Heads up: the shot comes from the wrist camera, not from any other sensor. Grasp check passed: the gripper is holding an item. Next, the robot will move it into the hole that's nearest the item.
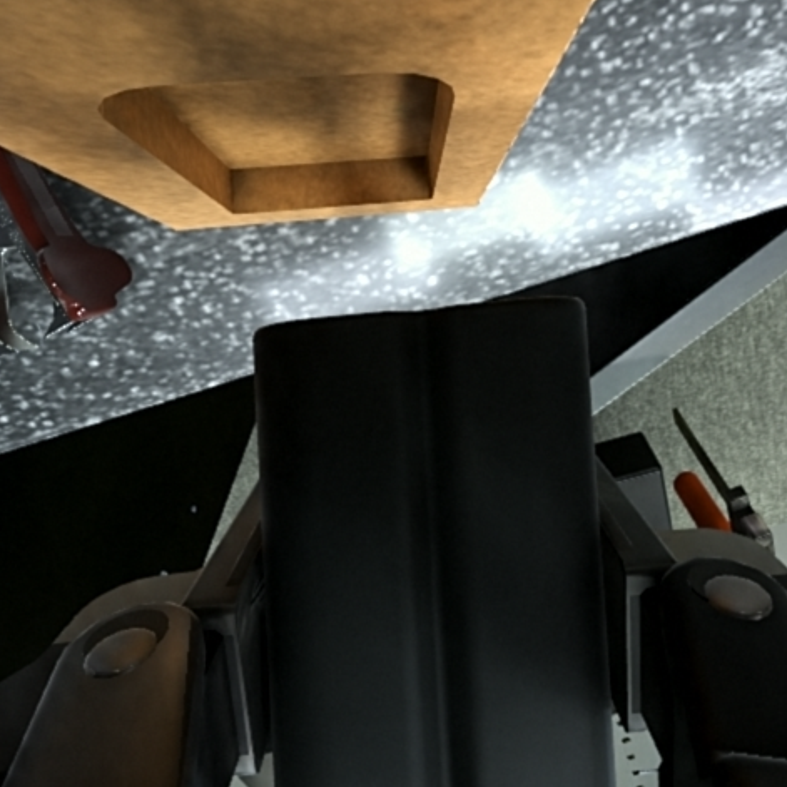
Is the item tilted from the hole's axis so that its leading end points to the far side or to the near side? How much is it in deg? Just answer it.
3.6° to the far side
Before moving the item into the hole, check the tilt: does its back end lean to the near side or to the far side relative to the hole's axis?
near side
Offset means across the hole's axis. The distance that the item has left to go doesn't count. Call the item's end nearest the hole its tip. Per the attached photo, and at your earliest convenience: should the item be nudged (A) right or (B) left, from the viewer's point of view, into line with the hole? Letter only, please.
B
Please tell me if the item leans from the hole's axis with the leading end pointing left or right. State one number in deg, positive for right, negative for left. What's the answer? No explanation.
0.3
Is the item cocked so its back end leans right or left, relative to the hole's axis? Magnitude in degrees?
0.3° left
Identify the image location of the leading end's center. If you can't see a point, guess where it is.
(419, 326)
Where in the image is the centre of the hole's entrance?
(312, 164)
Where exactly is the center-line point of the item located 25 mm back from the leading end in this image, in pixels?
(433, 479)
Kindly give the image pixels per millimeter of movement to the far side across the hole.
1.9
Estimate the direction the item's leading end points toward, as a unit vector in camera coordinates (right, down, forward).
[-0.10, -0.99, 0.10]
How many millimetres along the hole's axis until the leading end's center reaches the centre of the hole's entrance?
28.7 mm
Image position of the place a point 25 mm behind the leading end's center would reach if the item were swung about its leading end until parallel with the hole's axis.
(433, 477)
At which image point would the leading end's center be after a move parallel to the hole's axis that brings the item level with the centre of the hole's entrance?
(403, 157)
